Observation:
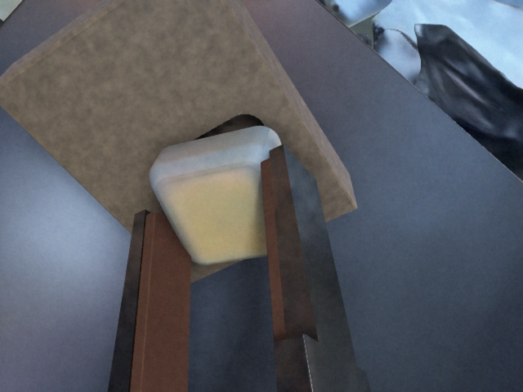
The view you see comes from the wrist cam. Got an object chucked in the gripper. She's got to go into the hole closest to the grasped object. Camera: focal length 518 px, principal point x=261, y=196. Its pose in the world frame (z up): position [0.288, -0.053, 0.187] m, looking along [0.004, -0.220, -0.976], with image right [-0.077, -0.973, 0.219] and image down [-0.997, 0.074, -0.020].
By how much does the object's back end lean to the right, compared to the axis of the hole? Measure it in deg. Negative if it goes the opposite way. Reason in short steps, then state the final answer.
Leading end at x=233, y=188
10 mm back along its center line: x=226, y=210
If it were straight, that would be at x=232, y=211
The difference has a component of 5.7 px to the left
At about 3.91 px/mm, that's 5.7 / 3.91 = 1.5 mm
Its back end leans asin(1.5 / 10) = 9° that way, so its leading end points to the right
Answer: -9
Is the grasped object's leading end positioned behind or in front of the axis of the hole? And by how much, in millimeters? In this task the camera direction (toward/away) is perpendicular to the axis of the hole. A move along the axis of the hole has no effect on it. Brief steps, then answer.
Leading end at x=233, y=188, hole at x=232, y=185
Gap along the axis ≈ 3.7 mm
Pushed straight in, it lands at x=234, y=180
Its miss has a component of 5.3 px toward the viewer
Scale that way ≈ 2.91 px/mm
Offset = 5.3 / 2.91 = 1.8 mm
Answer: in front, 1.8 mm
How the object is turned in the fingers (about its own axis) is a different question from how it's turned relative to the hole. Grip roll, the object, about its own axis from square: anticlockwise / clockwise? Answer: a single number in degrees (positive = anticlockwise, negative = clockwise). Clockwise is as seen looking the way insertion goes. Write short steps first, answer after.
Across its leading end, its midline runs from x=178, y=198 to x=293, y=176
Square in the fingers, that would run from x=185, y=210 to x=287, y=164
So it's rolled about 14° clockwise
Answer: -14
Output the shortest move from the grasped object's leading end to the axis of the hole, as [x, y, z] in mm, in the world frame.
[-1.4, 0.5, -1.2]
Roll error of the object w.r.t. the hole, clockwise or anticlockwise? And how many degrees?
clockwise, 14°
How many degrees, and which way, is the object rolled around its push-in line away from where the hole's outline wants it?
14° clockwise.
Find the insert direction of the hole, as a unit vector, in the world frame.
[0.61, -0.22, -0.76]
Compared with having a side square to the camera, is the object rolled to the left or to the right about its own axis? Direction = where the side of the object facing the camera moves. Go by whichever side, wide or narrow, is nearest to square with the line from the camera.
left
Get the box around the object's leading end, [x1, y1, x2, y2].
[153, 120, 309, 244]
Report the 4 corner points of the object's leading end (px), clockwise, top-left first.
x=153, y=147, x=274, y=120, x=309, y=226, x=199, y=244
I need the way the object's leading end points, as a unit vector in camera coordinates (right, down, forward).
[0.14, -0.57, 0.81]
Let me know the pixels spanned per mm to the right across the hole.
3.6
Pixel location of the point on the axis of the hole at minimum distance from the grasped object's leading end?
x=231, y=193
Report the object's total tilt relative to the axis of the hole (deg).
8°
